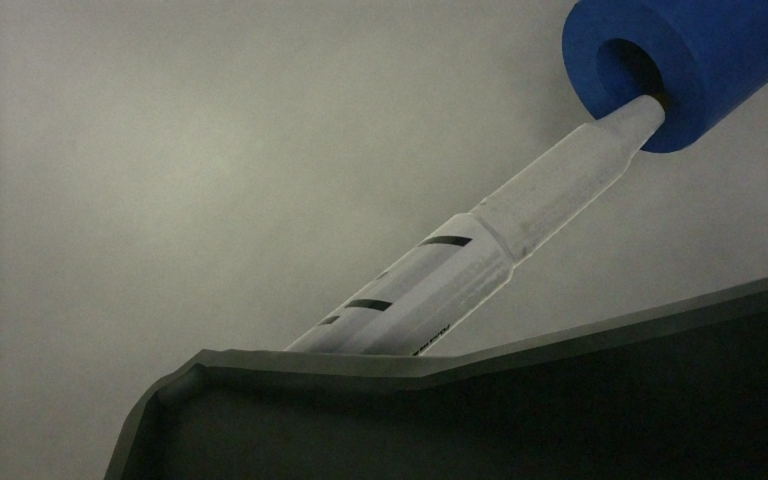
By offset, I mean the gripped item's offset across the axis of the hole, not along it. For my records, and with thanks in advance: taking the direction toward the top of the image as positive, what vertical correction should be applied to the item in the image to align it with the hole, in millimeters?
+5 mm
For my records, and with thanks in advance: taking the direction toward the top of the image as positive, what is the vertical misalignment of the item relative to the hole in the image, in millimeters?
-5 mm
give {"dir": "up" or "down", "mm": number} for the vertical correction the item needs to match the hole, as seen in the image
{"dir": "up", "mm": 5}
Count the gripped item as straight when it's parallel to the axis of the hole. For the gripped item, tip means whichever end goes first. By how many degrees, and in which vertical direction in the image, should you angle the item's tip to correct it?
2° down
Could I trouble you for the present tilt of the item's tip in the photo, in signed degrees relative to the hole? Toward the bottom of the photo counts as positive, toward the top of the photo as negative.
-2°
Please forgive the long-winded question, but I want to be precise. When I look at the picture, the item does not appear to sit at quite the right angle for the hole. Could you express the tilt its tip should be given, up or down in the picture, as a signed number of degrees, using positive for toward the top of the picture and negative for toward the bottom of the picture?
-2°
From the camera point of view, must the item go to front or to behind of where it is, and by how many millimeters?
To behind, 3 mm
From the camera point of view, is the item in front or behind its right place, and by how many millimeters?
In front, 3 mm
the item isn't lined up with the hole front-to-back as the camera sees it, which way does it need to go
back, away from the camera
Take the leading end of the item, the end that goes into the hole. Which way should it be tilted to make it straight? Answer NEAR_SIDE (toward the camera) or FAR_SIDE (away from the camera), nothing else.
FAR_SIDE
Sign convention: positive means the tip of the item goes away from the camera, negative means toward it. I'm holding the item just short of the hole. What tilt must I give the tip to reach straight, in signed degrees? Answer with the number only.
6
